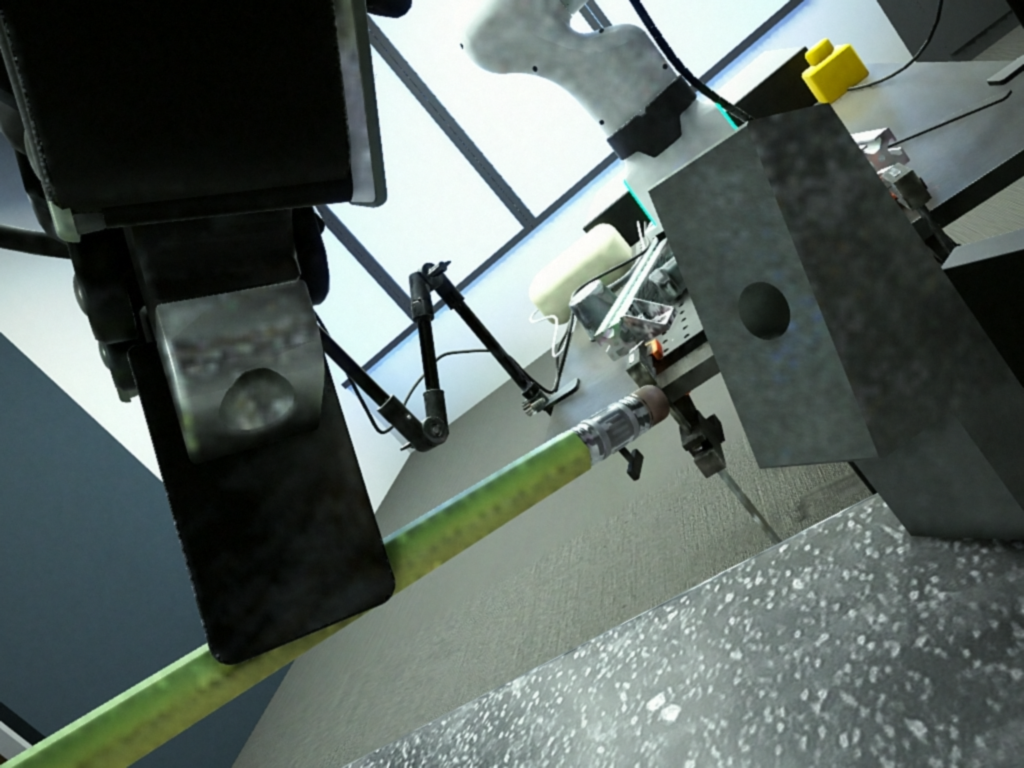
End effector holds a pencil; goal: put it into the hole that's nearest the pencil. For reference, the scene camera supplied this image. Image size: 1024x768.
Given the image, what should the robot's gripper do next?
Tilt the pencil's tail end 4° up in the image, pivoting on its leading end. Move the pencil 7 mm up in the image. Then guide it straight in.
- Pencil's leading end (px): (656, 401)
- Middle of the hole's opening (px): (763, 311)
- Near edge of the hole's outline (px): (786, 299)
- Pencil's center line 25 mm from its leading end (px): (550, 466)
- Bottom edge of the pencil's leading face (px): (666, 418)
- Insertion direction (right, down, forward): [0.81, -0.33, 0.48]
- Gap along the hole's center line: 34 mm
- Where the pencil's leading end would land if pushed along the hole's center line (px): (777, 342)
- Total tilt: 4°
